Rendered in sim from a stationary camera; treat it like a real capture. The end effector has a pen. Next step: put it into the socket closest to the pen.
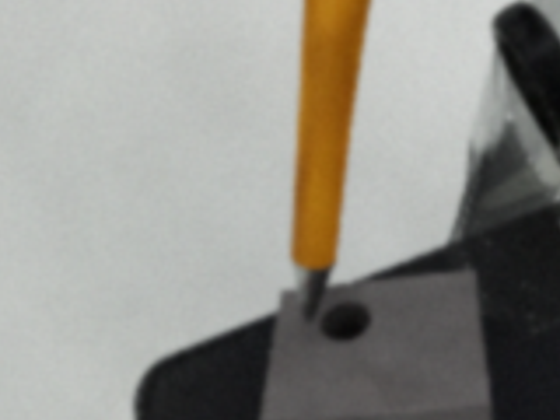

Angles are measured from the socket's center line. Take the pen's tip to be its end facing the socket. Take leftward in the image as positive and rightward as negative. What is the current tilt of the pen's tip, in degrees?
16.9°
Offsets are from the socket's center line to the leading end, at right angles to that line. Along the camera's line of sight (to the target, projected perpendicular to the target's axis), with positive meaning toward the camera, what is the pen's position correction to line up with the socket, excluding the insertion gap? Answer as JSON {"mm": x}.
{"mm": 4.2}
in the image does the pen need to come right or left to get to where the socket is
right
